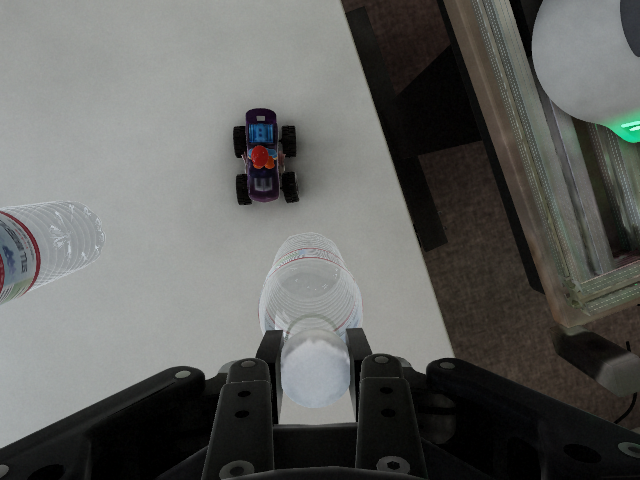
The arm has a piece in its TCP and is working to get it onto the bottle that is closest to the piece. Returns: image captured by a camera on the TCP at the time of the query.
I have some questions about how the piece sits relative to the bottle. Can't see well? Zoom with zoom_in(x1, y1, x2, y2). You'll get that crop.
zoom_in(240, 260, 410, 430)
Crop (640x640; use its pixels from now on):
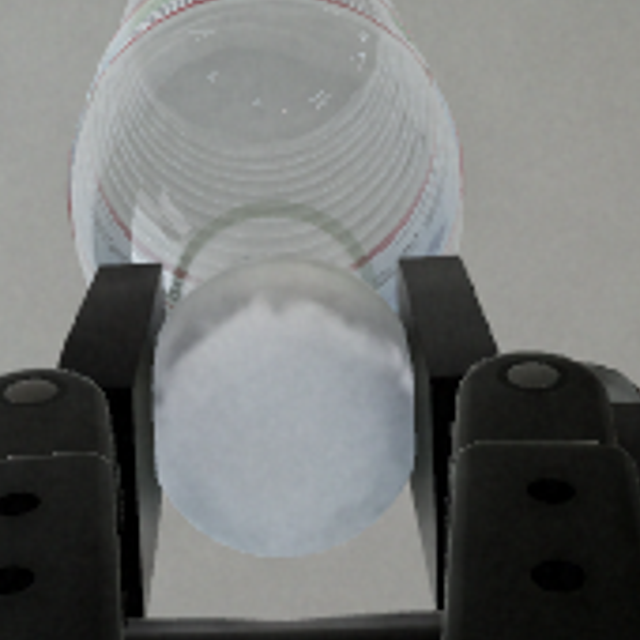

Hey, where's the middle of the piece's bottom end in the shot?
[282, 383]

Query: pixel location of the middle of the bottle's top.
[275, 337]

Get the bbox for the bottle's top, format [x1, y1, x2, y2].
[184, 250, 365, 422]

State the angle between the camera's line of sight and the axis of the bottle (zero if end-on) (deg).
24°

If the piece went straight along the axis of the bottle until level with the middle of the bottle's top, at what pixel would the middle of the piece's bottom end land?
[275, 285]

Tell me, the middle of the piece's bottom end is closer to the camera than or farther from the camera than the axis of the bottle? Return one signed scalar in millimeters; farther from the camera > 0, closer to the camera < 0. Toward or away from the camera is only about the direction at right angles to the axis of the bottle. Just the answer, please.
-7

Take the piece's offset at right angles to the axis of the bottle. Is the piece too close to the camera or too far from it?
Too close
